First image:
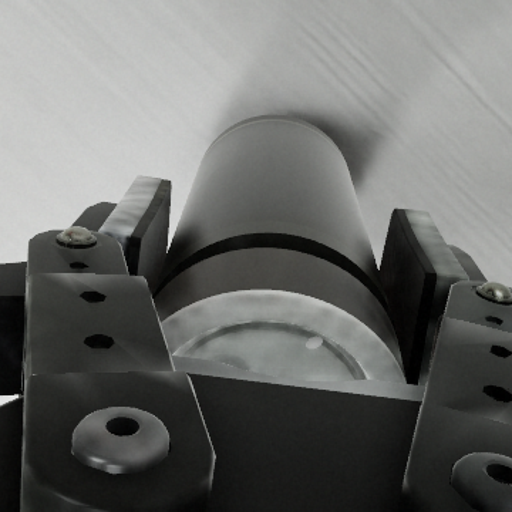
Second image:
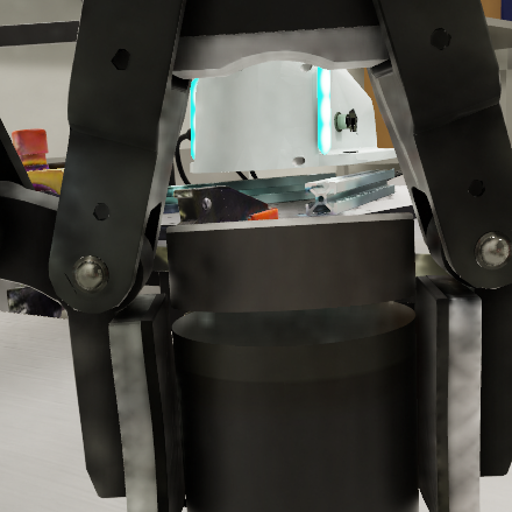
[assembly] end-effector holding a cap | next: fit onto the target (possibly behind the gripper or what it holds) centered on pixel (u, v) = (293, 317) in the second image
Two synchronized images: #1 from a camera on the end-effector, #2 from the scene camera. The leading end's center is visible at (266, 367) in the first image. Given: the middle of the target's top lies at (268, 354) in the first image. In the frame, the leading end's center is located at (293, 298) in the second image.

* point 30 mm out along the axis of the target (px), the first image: (265, 475)
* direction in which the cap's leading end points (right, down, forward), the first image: [0.04, -0.36, 0.93]
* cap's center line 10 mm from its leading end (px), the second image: (289, 238)
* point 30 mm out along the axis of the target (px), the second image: (283, 131)
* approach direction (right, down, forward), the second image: [0.06, 0.97, 0.24]
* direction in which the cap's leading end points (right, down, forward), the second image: [0.06, 0.99, 0.14]
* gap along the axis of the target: 3 mm
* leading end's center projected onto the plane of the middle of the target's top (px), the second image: (293, 316)
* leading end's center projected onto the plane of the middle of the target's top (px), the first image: (266, 357)
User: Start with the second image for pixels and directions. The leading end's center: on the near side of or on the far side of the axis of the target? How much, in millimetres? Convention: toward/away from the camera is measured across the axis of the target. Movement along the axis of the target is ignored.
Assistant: far side, 1 mm
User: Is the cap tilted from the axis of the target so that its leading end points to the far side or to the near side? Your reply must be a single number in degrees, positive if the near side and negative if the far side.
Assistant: 6
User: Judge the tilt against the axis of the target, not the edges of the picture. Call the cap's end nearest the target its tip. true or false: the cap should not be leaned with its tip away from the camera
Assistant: false
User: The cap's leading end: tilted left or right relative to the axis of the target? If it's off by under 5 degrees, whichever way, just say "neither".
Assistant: neither
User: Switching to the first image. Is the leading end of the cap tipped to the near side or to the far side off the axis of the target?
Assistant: near side
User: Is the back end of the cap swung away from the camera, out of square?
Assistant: Yes
